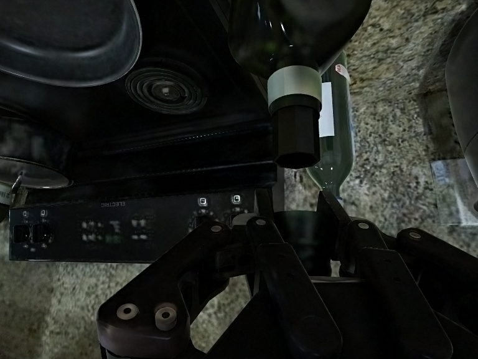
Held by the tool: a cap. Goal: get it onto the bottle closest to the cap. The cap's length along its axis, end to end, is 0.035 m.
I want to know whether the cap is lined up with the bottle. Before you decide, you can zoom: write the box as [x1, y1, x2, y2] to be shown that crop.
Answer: [230, 110, 390, 270]
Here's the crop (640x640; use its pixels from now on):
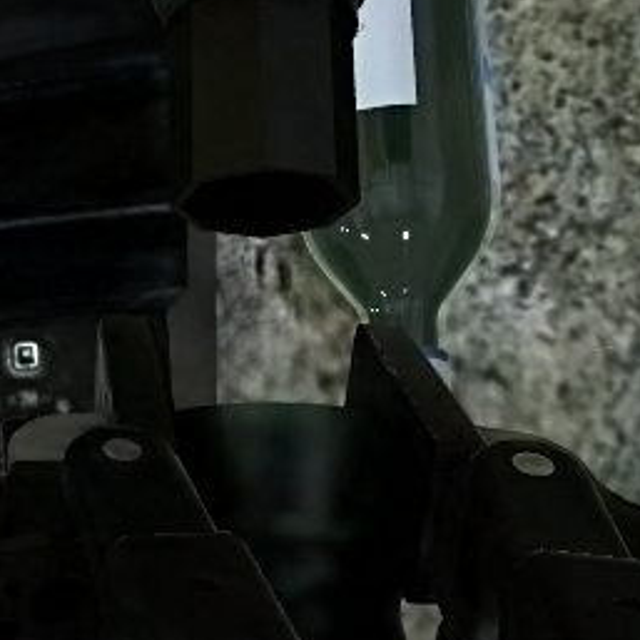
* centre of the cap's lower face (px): [267, 427]
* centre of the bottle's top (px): [262, 204]
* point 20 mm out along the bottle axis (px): [265, 347]
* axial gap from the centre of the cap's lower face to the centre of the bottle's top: 30.3 mm
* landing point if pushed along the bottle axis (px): [263, 209]
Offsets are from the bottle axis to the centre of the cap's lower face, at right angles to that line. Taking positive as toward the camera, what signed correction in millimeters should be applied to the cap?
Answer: +1.7 mm
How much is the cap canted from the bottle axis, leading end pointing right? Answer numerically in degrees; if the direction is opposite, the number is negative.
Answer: -0.4
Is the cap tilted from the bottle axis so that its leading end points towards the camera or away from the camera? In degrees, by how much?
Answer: 0.3° towards
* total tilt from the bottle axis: 0.5°
